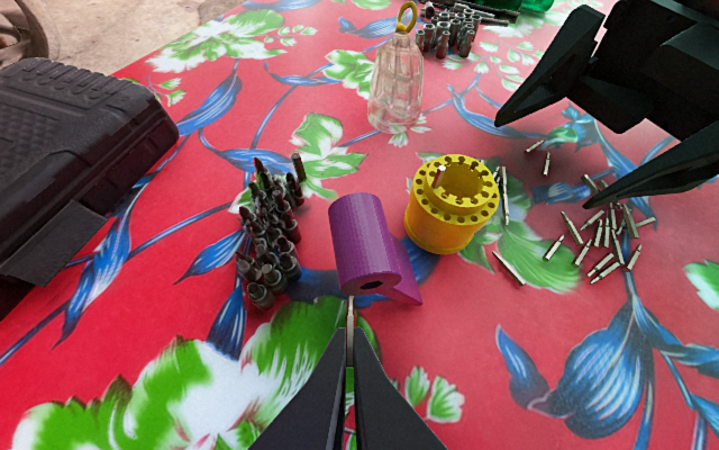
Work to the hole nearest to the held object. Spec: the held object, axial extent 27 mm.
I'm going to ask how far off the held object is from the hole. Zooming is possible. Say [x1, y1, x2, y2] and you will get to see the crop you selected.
[280, 270, 420, 410]
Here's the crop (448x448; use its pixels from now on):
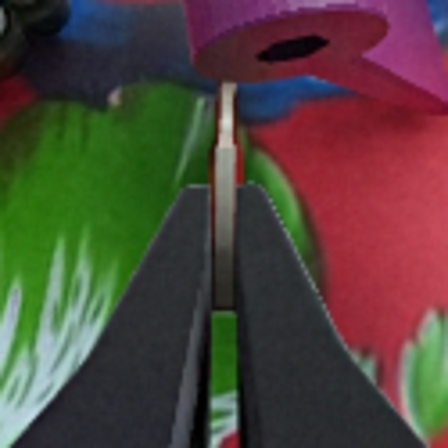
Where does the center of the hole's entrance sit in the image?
(292, 49)
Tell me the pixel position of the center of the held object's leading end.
(227, 83)
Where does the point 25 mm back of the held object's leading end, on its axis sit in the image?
(224, 294)
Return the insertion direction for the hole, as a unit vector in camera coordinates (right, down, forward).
[-0.19, -0.85, 0.49]
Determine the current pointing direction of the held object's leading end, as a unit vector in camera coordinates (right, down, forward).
[0.00, -0.84, 0.55]
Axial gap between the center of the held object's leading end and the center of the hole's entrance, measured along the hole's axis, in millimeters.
2 mm
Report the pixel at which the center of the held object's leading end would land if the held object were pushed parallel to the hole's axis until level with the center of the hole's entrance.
(224, 67)
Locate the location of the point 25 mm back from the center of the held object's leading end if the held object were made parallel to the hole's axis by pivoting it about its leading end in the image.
(263, 291)
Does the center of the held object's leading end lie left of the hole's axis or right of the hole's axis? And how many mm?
Left, 9 mm
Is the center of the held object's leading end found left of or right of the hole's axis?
Left
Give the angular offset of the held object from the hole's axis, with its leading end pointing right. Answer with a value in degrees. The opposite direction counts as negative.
10
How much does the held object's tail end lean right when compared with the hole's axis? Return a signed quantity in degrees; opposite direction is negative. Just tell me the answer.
-10
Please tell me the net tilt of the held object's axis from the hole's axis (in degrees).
11 degrees
